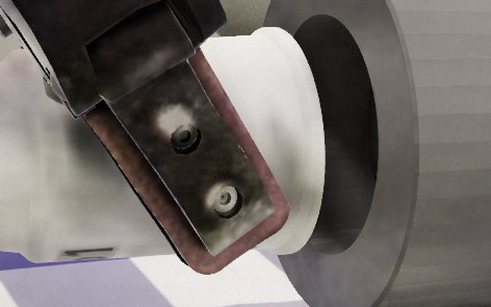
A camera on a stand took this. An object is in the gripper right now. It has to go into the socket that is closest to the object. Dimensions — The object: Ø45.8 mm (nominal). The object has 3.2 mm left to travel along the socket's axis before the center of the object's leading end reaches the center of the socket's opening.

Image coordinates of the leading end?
(279, 141)

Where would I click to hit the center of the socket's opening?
(322, 136)

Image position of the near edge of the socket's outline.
(378, 133)

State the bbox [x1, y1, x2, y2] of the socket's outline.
[275, 15, 377, 255]

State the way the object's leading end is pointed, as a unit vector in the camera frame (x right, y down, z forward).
[0.88, -0.10, 0.46]

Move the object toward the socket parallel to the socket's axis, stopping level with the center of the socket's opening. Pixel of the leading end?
(293, 141)

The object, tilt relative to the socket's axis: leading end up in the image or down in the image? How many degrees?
Up, 1°

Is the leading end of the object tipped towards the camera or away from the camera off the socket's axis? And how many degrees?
Towards, 1°

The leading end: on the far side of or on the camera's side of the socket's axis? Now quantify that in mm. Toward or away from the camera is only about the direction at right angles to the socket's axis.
Far side, 13.7 mm

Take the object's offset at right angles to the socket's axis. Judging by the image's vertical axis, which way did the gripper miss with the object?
Down
